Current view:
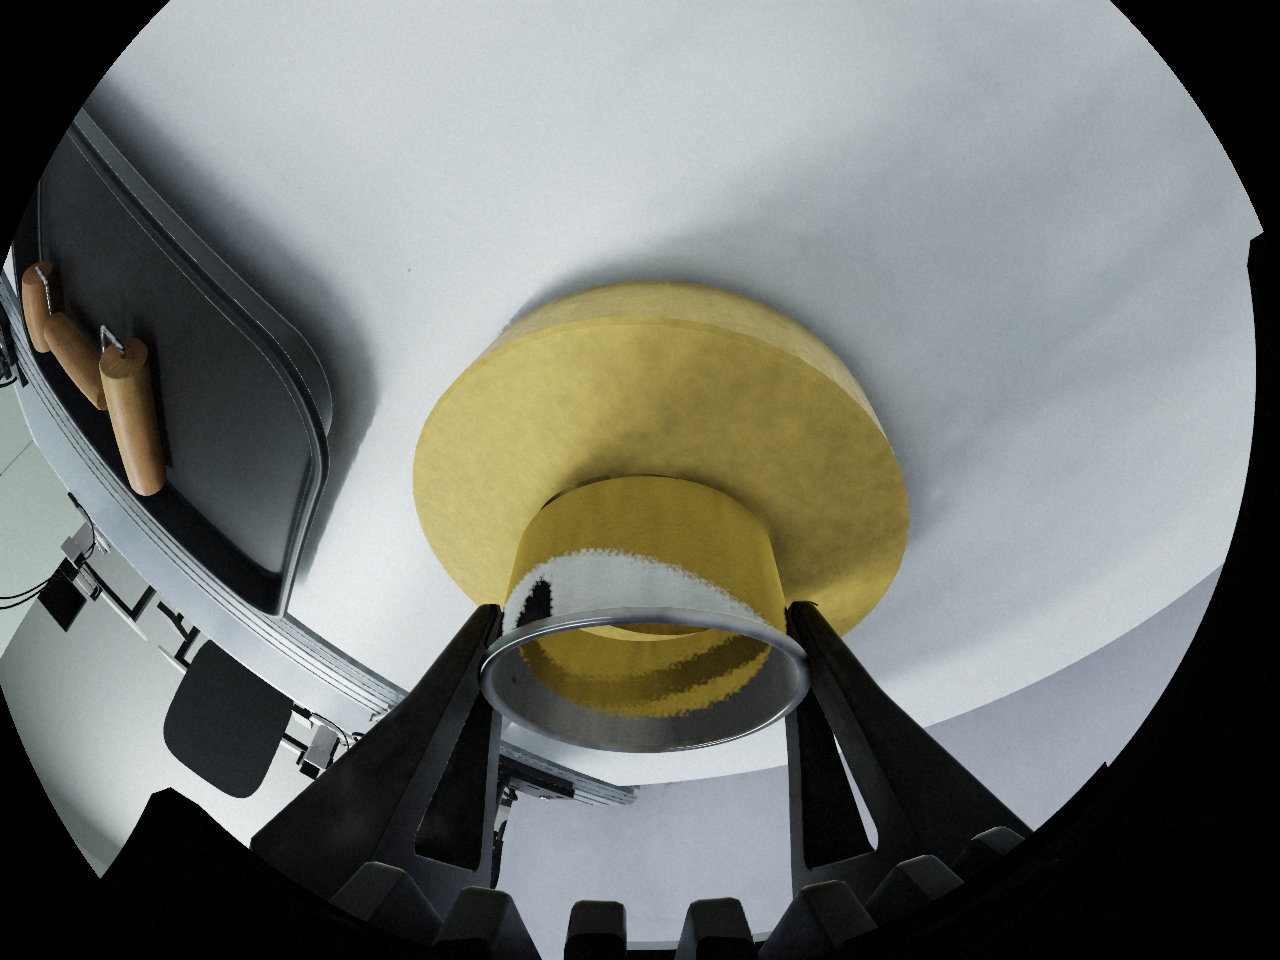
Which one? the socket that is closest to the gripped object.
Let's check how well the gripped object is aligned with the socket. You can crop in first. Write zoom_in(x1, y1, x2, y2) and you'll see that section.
zoom_in(490, 380, 940, 830)
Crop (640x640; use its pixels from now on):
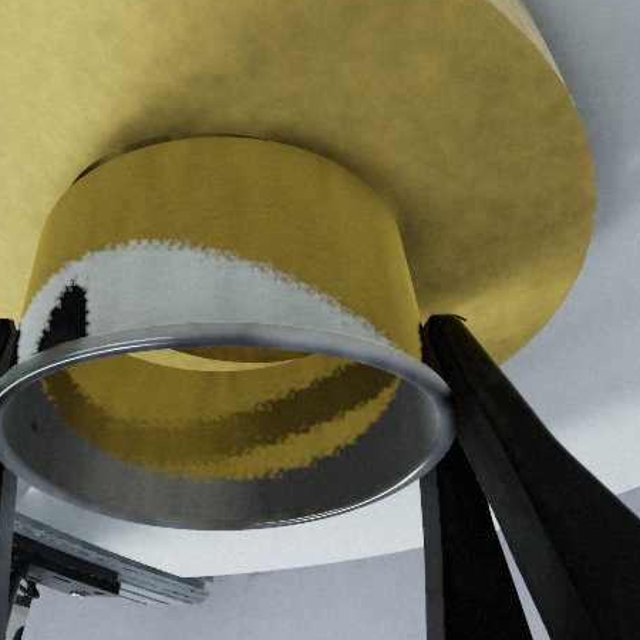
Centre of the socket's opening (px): (225, 270)
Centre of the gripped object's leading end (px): (220, 279)
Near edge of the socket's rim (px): (248, 136)
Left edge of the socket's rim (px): (56, 238)
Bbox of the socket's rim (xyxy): [55, 132, 401, 362]
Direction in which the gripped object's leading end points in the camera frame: [0.00, -0.63, 0.77]
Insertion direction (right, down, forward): [0.14, -0.63, 0.76]
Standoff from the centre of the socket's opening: 5.4 mm
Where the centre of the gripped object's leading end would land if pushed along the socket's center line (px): (224, 256)

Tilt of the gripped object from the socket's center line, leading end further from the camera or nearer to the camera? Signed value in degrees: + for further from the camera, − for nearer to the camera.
1

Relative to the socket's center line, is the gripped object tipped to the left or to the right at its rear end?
Right

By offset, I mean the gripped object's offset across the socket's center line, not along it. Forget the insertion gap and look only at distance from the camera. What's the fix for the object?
Move it away from the camera.

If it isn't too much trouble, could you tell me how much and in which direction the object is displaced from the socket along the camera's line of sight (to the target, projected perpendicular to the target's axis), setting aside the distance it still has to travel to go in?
3.9 mm toward the camera
